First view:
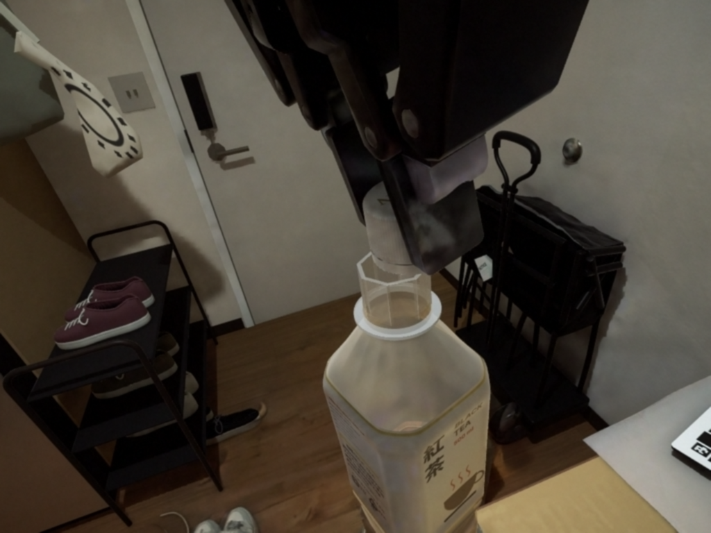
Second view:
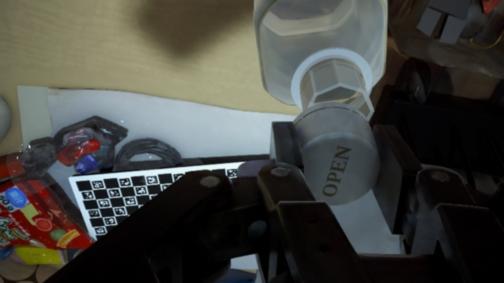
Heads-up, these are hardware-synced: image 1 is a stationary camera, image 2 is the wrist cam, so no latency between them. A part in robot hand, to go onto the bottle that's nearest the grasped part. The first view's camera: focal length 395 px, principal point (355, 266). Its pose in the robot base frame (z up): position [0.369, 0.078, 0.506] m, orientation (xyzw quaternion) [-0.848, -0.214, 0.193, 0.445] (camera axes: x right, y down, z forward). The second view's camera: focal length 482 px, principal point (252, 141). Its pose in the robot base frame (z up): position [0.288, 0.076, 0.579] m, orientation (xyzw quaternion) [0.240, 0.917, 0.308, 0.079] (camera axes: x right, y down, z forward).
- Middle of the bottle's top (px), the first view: (392, 263)
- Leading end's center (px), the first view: (416, 246)
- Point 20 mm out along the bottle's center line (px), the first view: (386, 211)
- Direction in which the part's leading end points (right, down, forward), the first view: [0.23, 0.78, 0.57]
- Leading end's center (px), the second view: (328, 139)
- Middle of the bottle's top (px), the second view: (339, 113)
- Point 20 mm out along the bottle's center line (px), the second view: (348, 146)
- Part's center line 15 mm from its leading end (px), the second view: (334, 161)
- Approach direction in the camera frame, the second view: [0.00, -0.60, 0.80]
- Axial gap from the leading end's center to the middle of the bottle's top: 5.5 mm
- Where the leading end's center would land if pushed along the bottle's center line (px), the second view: (326, 130)
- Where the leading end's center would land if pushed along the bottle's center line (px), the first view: (417, 260)
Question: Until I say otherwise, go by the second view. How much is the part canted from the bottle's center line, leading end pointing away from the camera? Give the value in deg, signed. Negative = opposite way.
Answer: +7
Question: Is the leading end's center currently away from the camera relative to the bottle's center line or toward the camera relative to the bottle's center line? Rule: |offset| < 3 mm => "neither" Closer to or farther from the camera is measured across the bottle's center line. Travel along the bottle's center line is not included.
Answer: Away
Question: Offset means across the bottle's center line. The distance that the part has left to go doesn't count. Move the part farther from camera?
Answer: No
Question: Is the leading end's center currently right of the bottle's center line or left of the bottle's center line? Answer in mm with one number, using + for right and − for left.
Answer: -6.0
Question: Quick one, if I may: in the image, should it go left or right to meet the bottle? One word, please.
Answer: right
